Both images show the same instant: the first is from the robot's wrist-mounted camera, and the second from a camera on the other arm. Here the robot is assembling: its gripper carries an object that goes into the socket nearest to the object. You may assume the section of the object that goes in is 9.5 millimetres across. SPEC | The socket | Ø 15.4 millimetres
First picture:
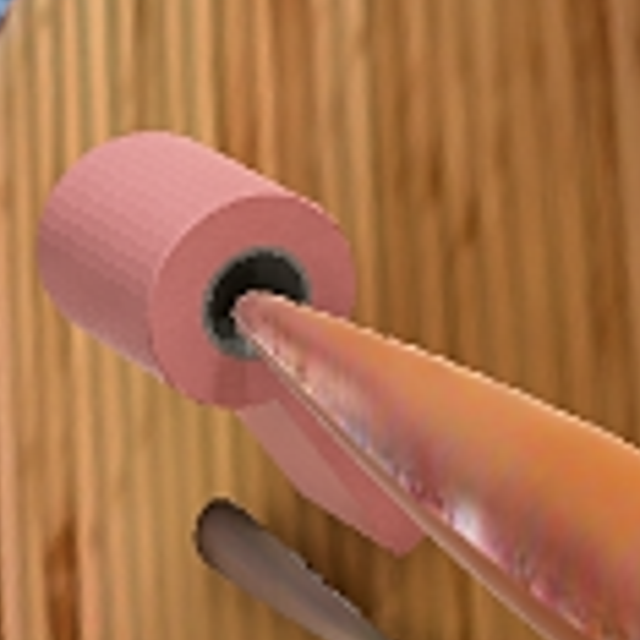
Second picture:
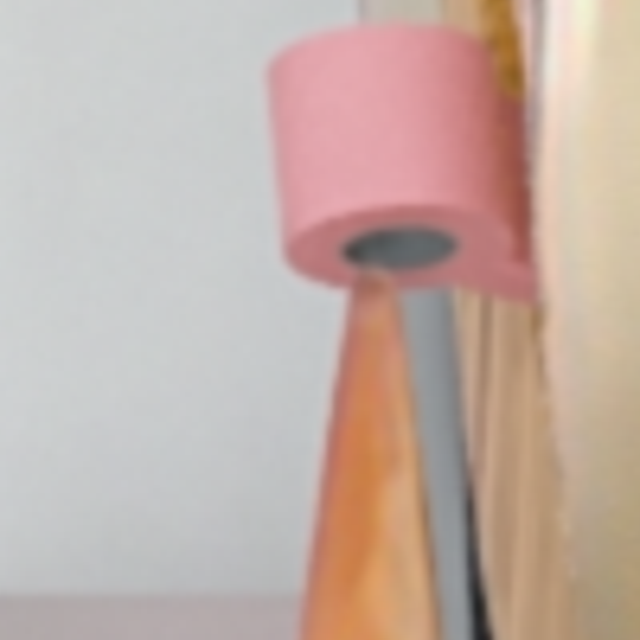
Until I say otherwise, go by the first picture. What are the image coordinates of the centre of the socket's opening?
(258,303)
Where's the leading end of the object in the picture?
(247,307)
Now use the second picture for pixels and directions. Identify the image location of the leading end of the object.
(374,270)
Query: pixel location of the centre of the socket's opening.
(399,248)
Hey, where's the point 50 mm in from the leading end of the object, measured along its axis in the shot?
(369,607)
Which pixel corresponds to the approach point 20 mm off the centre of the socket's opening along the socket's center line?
(414,380)
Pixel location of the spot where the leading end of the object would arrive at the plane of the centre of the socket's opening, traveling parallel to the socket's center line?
(372,250)
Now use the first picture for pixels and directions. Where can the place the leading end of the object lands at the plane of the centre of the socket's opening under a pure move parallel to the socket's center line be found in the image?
(234,300)
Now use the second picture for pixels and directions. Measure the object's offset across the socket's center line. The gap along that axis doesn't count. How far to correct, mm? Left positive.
-3.9 mm
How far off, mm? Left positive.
3.9 mm
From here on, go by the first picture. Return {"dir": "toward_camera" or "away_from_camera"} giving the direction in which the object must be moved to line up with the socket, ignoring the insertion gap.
{"dir": "away_from_camera"}
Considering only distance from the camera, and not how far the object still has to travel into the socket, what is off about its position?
It is too close to the camera
